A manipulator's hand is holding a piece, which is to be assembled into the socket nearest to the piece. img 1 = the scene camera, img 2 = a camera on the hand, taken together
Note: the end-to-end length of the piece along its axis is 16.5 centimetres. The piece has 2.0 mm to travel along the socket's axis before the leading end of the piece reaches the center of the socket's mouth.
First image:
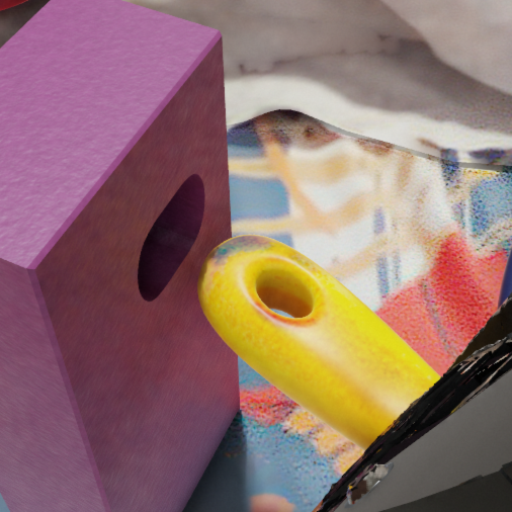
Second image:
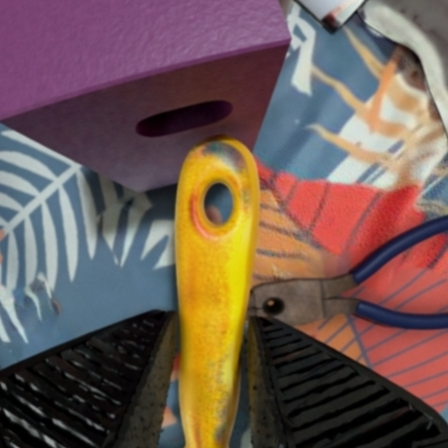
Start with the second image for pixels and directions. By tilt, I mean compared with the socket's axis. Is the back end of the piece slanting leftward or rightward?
It slants leftward.

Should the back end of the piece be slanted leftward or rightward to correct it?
It should be slanted rightward.

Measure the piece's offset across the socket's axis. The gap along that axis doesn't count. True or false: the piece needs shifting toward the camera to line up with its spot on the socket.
True

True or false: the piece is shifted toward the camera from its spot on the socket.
False

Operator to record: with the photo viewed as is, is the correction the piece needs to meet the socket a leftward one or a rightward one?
Leftward

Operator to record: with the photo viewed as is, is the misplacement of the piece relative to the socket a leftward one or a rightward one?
Rightward

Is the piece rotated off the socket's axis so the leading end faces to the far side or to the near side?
near side
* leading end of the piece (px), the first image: (210, 254)
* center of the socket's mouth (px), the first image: (173, 237)
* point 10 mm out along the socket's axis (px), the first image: (231, 259)
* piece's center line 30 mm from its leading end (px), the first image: (347, 367)
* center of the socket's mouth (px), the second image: (184, 120)
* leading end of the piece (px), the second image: (222, 134)
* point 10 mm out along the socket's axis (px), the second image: (196, 166)
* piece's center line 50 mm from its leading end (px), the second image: (210, 344)
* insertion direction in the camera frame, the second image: [-0.26, -0.95, 0.18]
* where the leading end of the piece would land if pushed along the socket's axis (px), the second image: (219, 126)
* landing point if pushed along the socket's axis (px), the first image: (200, 250)

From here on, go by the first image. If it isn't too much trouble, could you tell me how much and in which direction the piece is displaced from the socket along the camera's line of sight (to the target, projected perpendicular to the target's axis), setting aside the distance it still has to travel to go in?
14 mm away from the camera

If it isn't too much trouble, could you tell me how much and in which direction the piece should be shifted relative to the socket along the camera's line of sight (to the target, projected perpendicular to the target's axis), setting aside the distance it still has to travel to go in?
14 mm toward the camera
